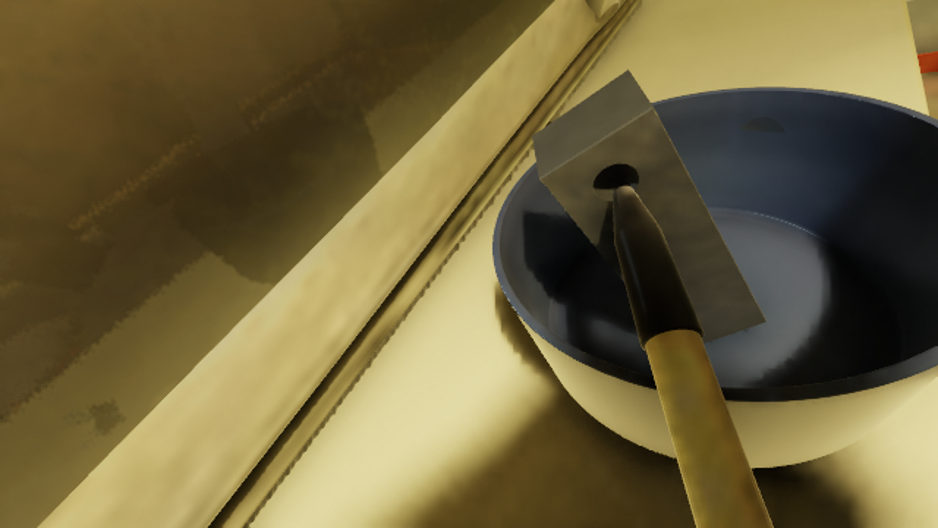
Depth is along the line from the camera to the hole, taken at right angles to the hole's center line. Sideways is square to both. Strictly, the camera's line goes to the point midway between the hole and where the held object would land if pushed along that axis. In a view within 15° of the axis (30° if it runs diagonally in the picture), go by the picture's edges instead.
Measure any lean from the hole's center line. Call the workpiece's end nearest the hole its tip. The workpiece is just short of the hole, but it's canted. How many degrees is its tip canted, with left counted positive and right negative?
-2.4°
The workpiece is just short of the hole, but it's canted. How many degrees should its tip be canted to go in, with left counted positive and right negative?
+2.4°
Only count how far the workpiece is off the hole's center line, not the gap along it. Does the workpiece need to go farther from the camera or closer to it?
Closer to the camera, by 1.7 mm.
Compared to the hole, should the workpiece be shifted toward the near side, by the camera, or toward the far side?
Toward the near side, 1.7 mm.
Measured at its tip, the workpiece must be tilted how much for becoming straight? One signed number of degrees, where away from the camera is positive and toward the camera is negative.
+7.1°
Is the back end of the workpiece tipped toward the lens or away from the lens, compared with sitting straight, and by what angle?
Away from the lens, 7.1°
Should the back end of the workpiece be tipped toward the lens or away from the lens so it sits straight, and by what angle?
Toward the lens, 7.1°
